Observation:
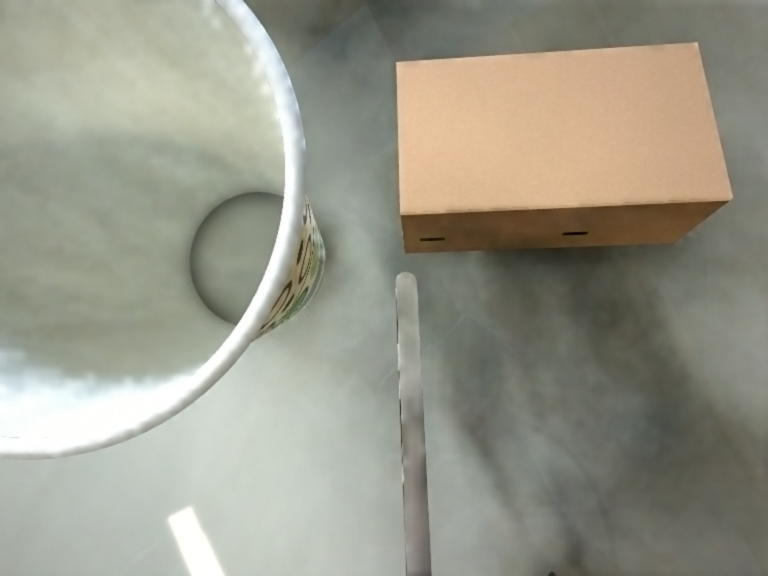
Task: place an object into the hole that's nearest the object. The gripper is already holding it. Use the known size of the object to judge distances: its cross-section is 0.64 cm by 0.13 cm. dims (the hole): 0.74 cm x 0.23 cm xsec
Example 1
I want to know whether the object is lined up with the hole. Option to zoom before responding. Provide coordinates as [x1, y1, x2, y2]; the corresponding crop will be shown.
[320, 200, 490, 370]
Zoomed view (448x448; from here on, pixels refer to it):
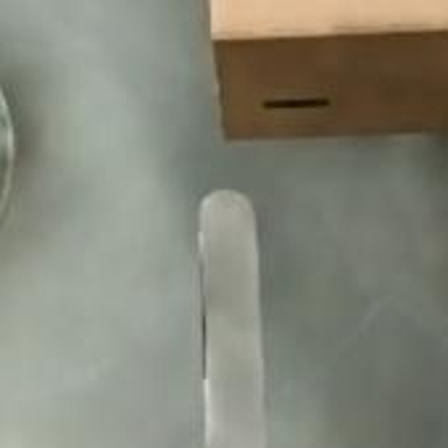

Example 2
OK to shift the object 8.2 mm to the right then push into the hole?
No. Turn the object 17° anticlockwise, as seen from its tail end. Then make that move, and guide it straight in.

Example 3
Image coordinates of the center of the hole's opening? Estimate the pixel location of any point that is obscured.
[296, 103]

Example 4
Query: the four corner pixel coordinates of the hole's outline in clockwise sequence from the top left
[263, 101], [329, 98], [328, 106], [263, 109]

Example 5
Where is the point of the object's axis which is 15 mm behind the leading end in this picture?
[231, 322]

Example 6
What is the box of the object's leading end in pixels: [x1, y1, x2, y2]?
[200, 187, 251, 193]

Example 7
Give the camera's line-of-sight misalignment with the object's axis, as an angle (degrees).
71

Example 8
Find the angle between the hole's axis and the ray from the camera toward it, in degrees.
68

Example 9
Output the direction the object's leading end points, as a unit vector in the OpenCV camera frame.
[-0.03, -0.96, 0.29]

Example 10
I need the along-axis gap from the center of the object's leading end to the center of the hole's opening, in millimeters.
9.9

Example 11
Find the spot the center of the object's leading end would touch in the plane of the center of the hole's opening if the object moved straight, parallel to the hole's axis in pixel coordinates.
[223, 107]

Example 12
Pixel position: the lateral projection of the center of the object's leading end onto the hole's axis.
[299, 187]

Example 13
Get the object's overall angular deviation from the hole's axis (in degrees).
1
